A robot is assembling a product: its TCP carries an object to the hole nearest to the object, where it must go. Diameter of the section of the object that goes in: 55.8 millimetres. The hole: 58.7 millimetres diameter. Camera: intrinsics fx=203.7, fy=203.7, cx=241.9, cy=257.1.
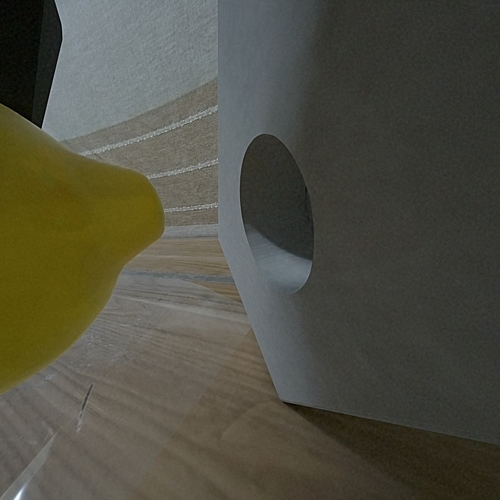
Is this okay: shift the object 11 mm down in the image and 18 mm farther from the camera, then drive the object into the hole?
Not yet. Swing the object's back end 3 degrees up in the image and 10 degrees farther from the camera, pivoting on its leading end. Then make that move, and guide it straight in.
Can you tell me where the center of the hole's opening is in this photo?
x=266, y=221
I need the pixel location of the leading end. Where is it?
x=161, y=204
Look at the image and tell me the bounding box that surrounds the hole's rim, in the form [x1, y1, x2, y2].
[239, 134, 313, 293]
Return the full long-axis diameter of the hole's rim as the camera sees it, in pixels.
161 px
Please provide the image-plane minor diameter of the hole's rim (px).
70 px
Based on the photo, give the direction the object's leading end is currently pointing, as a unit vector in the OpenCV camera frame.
[0.85, -0.32, 0.42]
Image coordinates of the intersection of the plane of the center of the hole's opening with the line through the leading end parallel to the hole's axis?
x=284, y=183
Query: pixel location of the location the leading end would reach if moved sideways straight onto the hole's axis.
x=173, y=241
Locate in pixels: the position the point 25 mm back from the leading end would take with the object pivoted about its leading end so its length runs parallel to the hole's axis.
x=44, y=224
